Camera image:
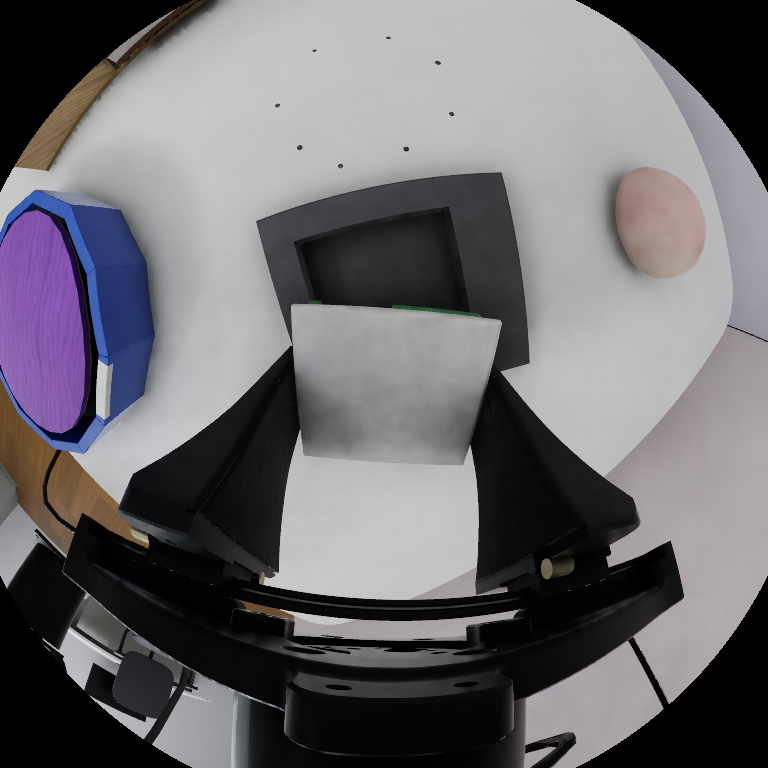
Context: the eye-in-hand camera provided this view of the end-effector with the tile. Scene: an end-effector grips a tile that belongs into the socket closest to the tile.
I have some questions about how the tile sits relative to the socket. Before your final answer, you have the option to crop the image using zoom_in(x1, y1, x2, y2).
zoom_in(100, 130, 530, 560)
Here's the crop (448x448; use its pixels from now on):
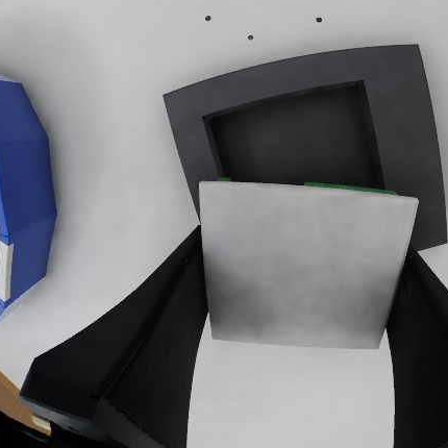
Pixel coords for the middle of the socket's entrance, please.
(299, 157)
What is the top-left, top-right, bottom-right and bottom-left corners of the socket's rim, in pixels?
(201, 116), (363, 79), (387, 201), (237, 239)
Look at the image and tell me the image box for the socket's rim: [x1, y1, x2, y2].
[201, 79, 387, 239]
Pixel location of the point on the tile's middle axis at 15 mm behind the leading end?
(302, 267)
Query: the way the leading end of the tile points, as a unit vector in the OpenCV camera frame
[0.02, -0.49, 0.87]
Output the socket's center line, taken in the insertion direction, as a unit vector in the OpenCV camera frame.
[-0.09, -0.38, 0.92]
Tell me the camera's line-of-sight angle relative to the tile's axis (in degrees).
25.8
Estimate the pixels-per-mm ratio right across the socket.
2.8
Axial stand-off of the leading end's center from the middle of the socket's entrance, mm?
Can't tell exactly when looking along the axis: about 5 to 17 mm. A side view would settle it.
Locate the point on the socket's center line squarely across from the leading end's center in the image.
(302, 158)
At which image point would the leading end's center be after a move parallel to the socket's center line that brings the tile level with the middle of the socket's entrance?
(299, 238)
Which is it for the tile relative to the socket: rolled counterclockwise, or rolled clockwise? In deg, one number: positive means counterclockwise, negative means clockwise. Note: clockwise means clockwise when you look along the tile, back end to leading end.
-17.1
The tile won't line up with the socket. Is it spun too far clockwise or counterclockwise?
It's spun 17.1° too far clockwise.
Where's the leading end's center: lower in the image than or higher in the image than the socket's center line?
lower
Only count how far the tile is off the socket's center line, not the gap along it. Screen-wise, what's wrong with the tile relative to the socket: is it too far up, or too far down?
It's too far down on the screen.
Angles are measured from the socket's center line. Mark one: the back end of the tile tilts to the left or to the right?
left
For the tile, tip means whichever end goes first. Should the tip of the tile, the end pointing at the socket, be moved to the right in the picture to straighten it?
No
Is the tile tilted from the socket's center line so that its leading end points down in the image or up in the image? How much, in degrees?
6.7° up
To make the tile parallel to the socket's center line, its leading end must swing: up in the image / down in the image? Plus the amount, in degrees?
6.7° down
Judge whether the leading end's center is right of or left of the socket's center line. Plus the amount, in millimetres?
0 mm
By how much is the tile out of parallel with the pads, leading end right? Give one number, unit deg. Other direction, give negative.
+0.4
